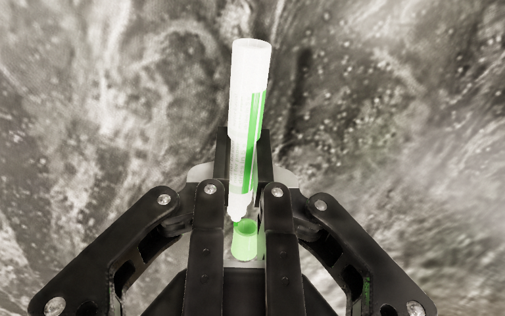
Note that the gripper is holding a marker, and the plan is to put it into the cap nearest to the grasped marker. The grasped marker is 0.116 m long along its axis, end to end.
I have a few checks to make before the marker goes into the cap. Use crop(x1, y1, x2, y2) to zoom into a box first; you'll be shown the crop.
crop(190, 160, 290, 260)
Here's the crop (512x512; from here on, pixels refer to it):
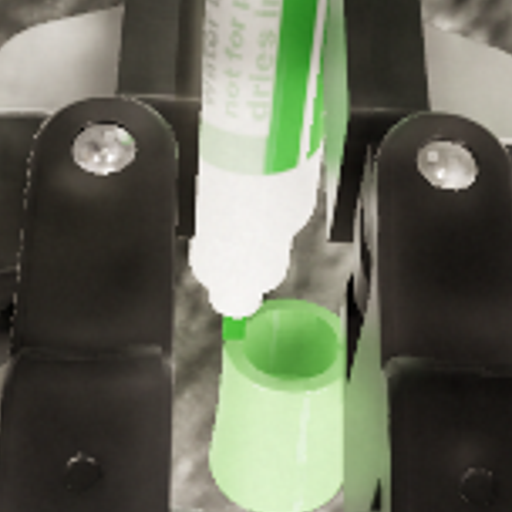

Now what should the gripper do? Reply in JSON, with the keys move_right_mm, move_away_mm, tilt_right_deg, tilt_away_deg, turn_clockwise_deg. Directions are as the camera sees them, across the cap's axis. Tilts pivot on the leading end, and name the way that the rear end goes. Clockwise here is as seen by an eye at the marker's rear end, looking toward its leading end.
{"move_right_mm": 7.5, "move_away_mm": 0.1, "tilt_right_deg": -1, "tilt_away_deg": 5, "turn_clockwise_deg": 0}

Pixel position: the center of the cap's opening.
(290, 343)

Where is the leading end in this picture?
(233, 330)

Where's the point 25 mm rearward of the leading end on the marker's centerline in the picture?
(246, 190)

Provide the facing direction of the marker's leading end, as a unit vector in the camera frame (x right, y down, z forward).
[-0.10, 0.80, 0.59]

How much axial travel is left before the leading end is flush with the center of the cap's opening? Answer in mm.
1.5 mm
